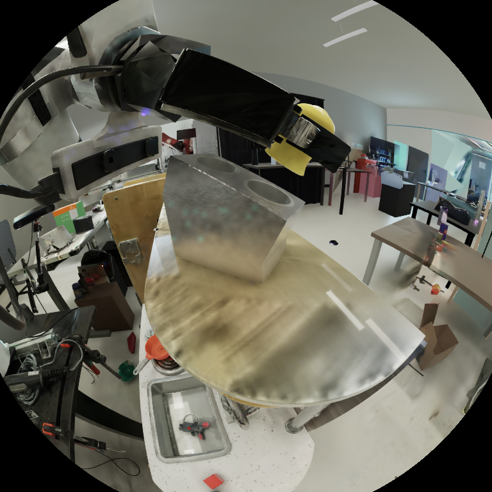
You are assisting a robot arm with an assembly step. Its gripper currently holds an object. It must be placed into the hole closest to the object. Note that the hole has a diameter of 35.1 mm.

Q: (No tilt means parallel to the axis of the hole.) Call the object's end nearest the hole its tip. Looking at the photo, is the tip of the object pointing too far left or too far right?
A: It's pointing too far left.
